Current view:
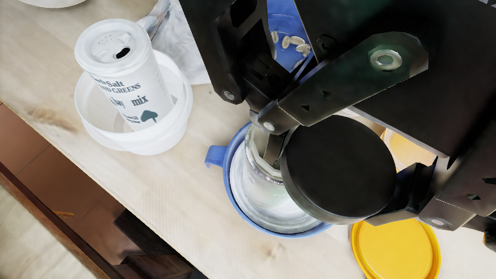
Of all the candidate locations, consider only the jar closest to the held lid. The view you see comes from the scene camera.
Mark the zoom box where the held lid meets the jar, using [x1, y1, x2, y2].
[220, 29, 470, 279]
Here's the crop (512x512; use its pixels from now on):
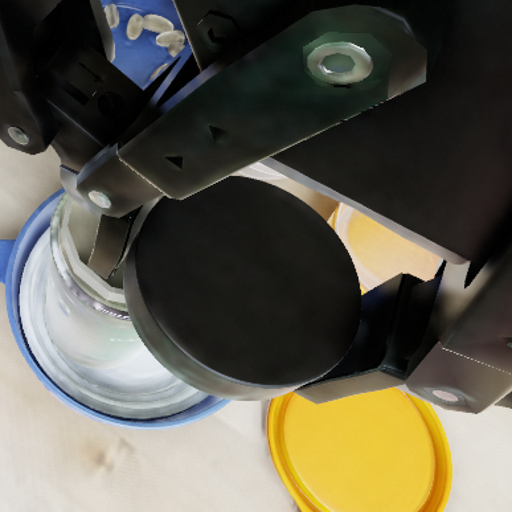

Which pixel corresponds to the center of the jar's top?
(142, 222)

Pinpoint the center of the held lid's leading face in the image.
(228, 291)

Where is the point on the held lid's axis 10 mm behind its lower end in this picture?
(245, 274)

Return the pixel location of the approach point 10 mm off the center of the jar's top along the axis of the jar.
(150, 206)

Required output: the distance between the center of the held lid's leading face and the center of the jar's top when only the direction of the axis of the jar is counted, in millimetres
12.4 mm

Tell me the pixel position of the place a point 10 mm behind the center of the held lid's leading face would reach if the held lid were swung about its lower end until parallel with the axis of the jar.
(243, 278)

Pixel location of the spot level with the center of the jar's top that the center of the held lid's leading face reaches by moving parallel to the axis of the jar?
(211, 305)

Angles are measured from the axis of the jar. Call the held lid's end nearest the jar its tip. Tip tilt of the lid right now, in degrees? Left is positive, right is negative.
+3°

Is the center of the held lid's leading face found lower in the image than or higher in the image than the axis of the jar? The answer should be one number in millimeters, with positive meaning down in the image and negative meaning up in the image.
23.0

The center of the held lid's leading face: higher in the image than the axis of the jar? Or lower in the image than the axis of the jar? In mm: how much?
lower, 23.0 mm

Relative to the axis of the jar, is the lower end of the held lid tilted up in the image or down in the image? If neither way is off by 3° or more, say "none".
down

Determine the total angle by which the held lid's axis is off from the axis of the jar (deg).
6°
